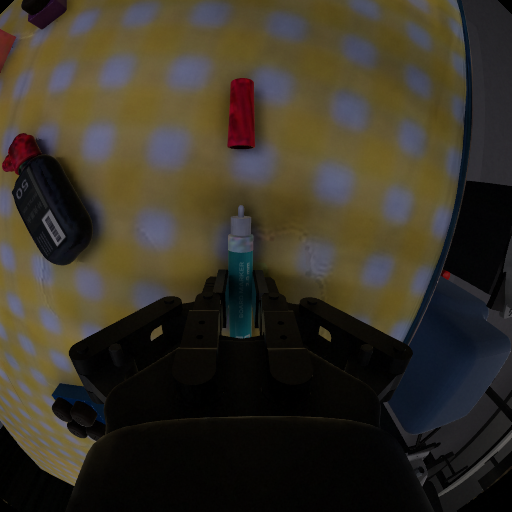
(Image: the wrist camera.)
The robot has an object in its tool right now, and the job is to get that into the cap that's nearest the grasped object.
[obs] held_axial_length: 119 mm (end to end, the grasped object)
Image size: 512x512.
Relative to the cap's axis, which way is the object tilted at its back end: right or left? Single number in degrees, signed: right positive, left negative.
-1.1
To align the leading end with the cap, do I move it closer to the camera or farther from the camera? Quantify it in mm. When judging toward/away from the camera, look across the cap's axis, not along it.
Hard to tell from this view: probably between 4.0 mm closer and 14.0 mm farther. I'd look again from closer, or from another side.
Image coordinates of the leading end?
(241, 205)
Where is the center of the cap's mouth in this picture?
(241, 147)
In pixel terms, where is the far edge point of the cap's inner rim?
(241, 148)
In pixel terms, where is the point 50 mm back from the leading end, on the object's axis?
(240, 282)
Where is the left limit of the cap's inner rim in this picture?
(229, 147)
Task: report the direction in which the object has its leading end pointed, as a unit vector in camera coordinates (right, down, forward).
[0.02, -0.95, -0.30]
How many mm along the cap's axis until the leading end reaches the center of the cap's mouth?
34.8 mm
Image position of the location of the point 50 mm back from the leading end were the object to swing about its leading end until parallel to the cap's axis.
(242, 282)
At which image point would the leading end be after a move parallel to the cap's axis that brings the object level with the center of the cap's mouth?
(241, 147)
